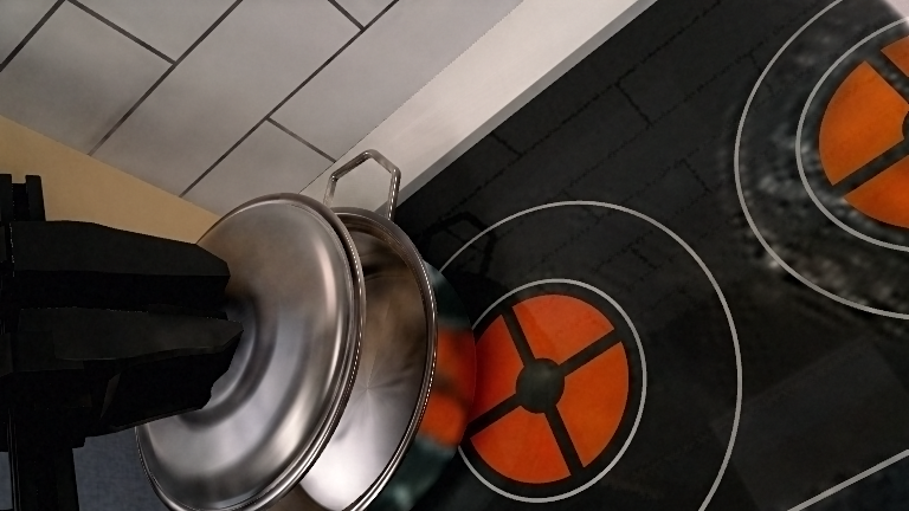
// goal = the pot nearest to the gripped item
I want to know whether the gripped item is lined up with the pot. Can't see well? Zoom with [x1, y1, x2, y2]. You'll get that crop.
[30, 21, 520, 511]
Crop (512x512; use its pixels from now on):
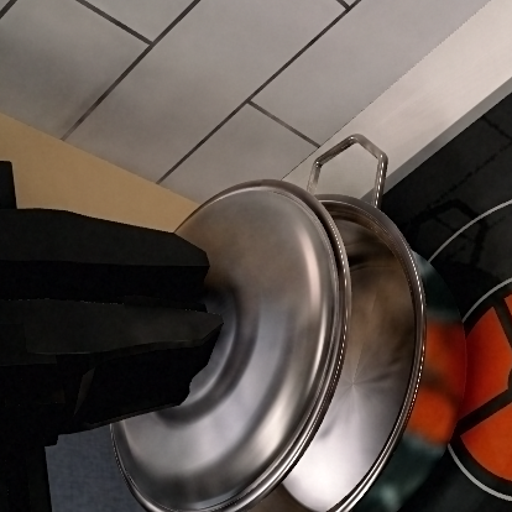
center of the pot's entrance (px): (278, 360)
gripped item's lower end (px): (221, 343)
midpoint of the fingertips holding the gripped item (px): (201, 318)
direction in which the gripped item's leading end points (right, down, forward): [0.59, 0.31, 0.75]
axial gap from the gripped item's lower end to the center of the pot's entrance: 19.2 mm
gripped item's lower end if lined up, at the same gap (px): (224, 343)
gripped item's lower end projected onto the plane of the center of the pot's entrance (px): (275, 360)
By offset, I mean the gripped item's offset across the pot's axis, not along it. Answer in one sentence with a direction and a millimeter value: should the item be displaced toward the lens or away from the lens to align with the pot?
It should be displaced 1.1 mm toward the lens.
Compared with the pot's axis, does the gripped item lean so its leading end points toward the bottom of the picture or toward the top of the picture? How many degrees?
1° up
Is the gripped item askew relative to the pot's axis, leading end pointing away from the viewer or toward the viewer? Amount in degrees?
0°
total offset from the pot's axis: 1.1 mm
